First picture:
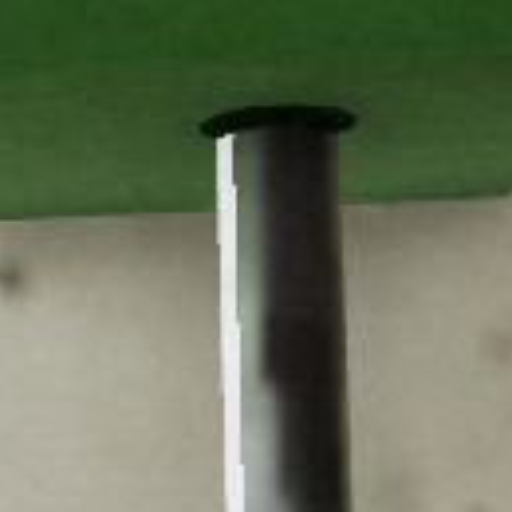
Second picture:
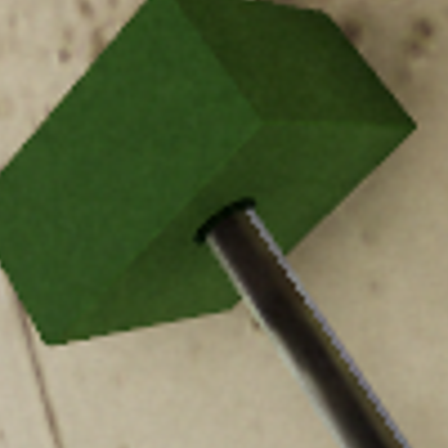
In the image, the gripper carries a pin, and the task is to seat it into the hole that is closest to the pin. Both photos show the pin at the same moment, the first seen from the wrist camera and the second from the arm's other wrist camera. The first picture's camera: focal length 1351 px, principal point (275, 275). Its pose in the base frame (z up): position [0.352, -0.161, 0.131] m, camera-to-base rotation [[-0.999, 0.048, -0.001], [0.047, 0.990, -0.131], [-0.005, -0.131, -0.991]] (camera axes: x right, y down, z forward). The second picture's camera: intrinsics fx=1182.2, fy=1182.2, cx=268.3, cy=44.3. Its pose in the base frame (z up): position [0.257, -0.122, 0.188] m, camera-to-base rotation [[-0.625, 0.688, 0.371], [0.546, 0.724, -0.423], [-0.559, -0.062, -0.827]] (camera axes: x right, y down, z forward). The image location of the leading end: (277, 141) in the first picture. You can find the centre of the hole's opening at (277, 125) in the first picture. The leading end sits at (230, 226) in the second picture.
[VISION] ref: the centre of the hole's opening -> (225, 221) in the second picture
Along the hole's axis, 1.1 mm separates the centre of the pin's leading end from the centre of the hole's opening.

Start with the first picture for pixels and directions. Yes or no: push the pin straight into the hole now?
Yes. It's lined up and straight, so push it straight in.
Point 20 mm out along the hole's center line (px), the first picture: (291, 397)
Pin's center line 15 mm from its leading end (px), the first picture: (284, 343)
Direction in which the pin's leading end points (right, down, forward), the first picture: [-0.03, -0.99, 0.13]
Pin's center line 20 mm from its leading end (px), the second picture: (298, 331)
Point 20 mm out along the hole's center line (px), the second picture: (294, 324)
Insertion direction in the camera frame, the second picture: [-0.55, -0.72, 0.42]
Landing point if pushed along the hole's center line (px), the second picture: (226, 221)
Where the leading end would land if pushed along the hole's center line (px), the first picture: (277, 127)
